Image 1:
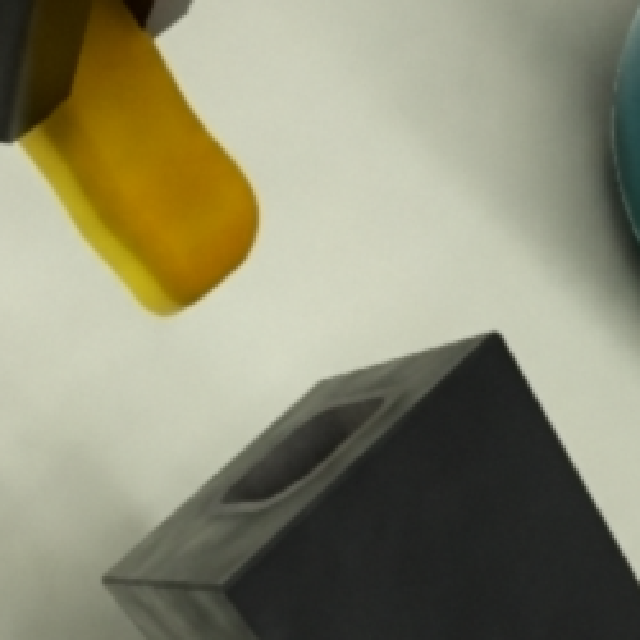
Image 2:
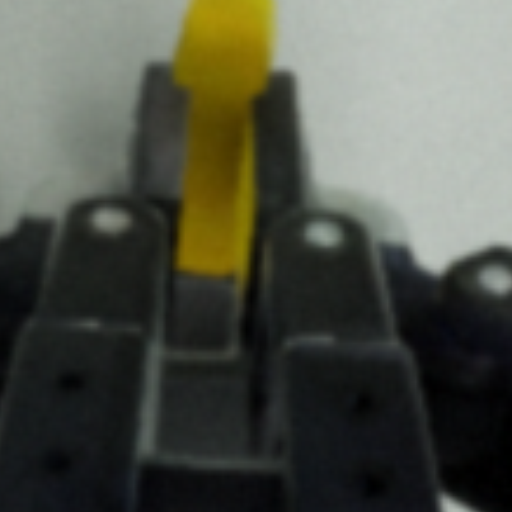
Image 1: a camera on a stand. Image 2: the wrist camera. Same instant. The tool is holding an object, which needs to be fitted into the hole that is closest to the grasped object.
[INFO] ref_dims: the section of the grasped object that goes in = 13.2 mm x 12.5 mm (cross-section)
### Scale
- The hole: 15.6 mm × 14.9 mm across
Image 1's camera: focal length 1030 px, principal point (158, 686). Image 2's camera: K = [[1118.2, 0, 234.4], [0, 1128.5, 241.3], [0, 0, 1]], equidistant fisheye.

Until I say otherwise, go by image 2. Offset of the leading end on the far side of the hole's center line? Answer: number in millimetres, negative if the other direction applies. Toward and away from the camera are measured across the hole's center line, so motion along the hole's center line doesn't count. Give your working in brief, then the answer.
Image 2: leading end at (204, 254), hole at (190, 317)
Image 1: leading end at (212, 292), hole at (299, 452)
Let g be the gap along the axis, d the offset away from image 2's camera, and s the offset to the right in image 2
s ≈ 1.8 mm
In image 2 it looks 10.4 mm out along the axis: 0.61 g + 0.8 d - 0.01 s = 10.4
In image 1 it looks 16.6 mm out along the axis: 0.97 g + 0.22 d + 0.11 s = 16.6
Solving: g = 16.9 mm, d = 0.2 mm
Answer: +0.2
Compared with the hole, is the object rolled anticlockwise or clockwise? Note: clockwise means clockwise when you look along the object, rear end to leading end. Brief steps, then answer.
Across its leading end, its midline runs from (175, 248) to (233, 259)
Matched to the hole, that would run from (175, 252) to (234, 256)
So it's rolled about 9° clockwise
Answer: Clockwise
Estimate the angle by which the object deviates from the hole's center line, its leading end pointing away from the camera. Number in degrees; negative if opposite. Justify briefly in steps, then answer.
Leading end at (204, 254)
50 mm back along its center line: (228, 20)
If it were straight, that would be at (222, 9)
The difference has a component of 9.8 px nearer to the camera
At about 4.58 px/mm, that's 9.8 / 4.58 = 2.1 mm
Its rear end leans asin(2.1 / 50) = 2° that way, so its leading end points further from the camera
Answer: +2
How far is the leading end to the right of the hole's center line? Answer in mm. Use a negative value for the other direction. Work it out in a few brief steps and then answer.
Leading end at (204, 254), hole at (190, 317)
Gap along the axis ≈ 16.9 mm
Pushed straight in, it lands at (200, 316)
Its miss has a component of 10.1 px to the right
Scale that way ≈ 5.65 px/mm
Offset = 10.1 / 5.65 = 1.8 mm
Answer: +1.8
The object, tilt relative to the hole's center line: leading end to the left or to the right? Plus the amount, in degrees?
Left, 1°
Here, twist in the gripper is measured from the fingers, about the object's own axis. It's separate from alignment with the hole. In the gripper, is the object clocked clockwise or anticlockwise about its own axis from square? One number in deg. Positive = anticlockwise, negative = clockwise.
-8
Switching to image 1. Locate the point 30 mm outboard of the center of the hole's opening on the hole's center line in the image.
(113, 173)
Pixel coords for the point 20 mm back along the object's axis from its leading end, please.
(84, 84)
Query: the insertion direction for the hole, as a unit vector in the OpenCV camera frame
[0.59, 0.73, 0.35]
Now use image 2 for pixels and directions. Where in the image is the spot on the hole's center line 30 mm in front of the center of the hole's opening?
(197, 200)
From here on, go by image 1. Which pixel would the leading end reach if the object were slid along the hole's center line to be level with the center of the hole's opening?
(310, 440)
